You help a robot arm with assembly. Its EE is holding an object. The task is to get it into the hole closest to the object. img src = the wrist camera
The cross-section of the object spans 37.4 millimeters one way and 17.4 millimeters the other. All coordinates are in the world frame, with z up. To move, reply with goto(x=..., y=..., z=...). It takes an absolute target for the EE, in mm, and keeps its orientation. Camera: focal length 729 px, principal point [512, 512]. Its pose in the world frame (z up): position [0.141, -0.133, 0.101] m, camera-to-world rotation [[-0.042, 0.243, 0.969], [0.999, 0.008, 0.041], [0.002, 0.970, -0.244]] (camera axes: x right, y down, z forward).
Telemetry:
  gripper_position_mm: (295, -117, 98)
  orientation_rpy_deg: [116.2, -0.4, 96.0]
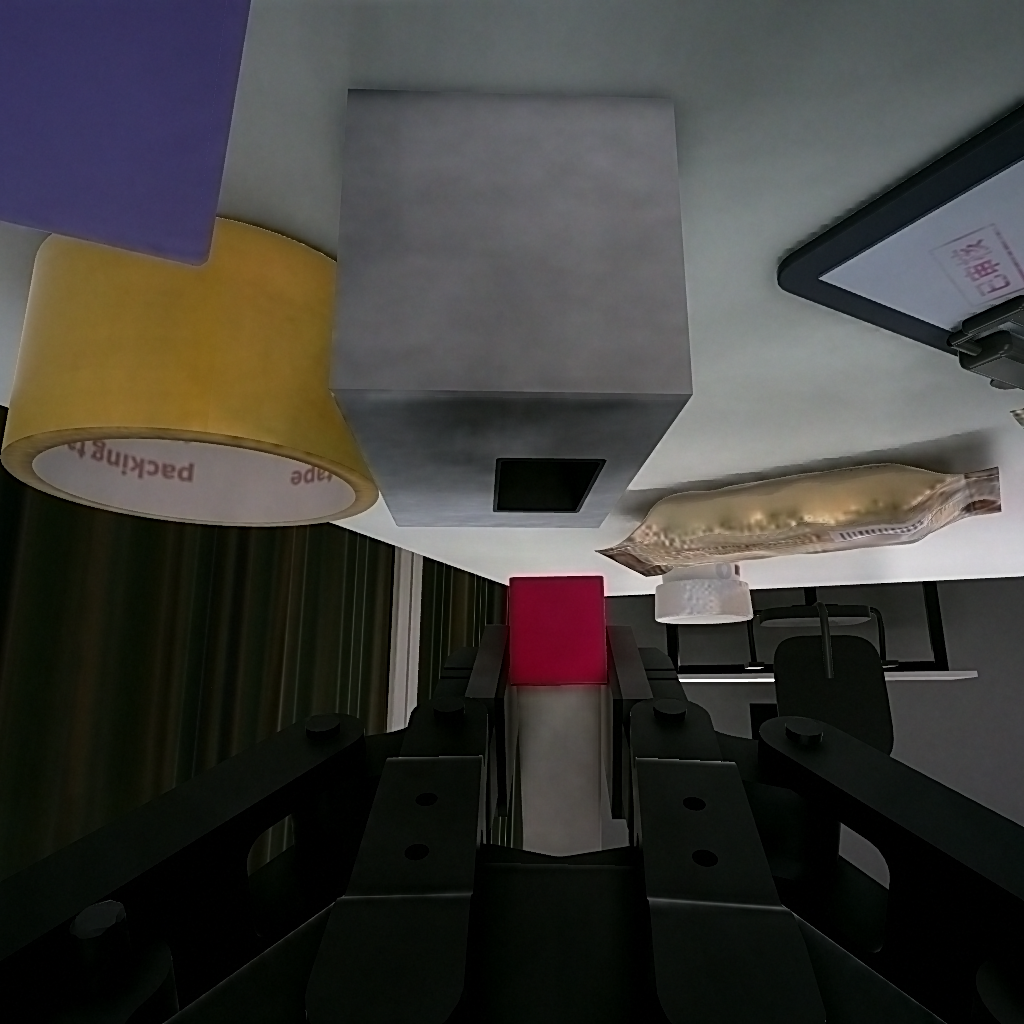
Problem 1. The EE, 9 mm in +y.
goto(x=295, y=-108, z=98)
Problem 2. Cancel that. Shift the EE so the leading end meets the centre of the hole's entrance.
goto(x=301, y=-119, z=75)
